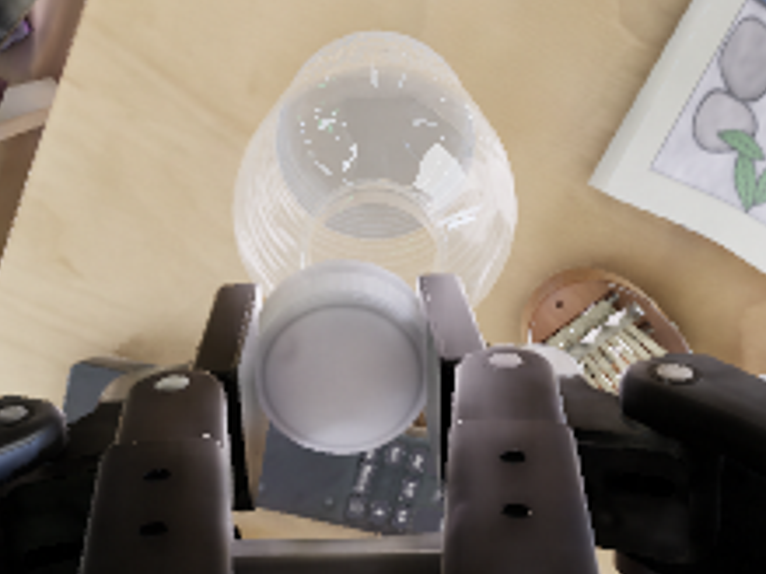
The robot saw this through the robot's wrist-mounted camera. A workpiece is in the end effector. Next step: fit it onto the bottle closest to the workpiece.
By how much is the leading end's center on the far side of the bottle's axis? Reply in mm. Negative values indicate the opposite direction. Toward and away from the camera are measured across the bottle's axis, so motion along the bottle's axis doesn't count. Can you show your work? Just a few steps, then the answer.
Leading end at (342, 342), bottle at (372, 253)
Gap along the axis ≈ 30.0 mm
Pushed straight on, it lands at (348, 286)
Its miss has a component of 33.9 px further from the camera
Scale that way ≈ 5.16 px/mm
Offset = 33.9 / 5.16 = 6.6 mm
So: 6.6

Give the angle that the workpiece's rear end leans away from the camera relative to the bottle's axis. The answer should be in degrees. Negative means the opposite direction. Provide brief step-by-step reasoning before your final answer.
Leading end at (342, 342)
10 mm back along its center line: (343, 370)
If it were straight, that would be at (340, 366)
The difference has a component of 4.2 px further from the camera
At about 6.24 px/mm, that's 4.2 / 6.24 = 0.7 mm
Its rear end leans asin(0.7 / 10) = 4° that way, so its leading end points nearer to the camera
So: 4

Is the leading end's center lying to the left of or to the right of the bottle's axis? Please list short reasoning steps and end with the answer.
Leading end at (342, 342), bottle at (372, 253)
Gap along the axis ≈ 30.0 mm
Pushed straight on, it lands at (348, 286)
Its miss has a component of 22.7 px to the left
Scale that way ≈ 5.38 px/mm
Offset = 22.7 / 5.38 = 4.2 mm
So: left
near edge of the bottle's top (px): (377, 179)
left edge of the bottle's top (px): (297, 249)
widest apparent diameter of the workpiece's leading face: 179 px
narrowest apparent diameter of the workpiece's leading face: 162 px
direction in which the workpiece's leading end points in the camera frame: [0.02, -0.36, 0.93]
